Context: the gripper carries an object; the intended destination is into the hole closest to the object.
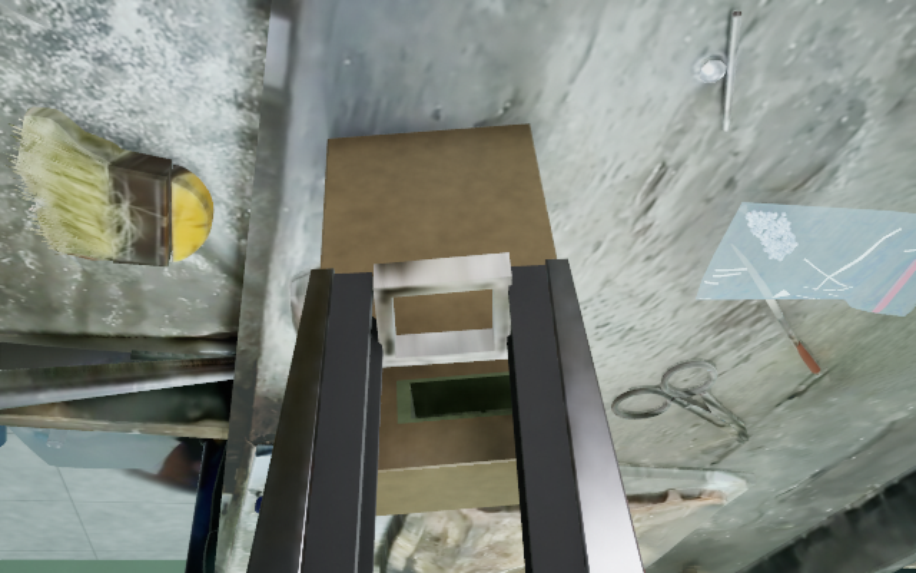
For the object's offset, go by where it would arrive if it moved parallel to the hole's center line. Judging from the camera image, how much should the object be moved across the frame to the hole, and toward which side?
7 mm toward the right
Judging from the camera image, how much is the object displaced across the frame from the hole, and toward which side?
7 mm toward the left
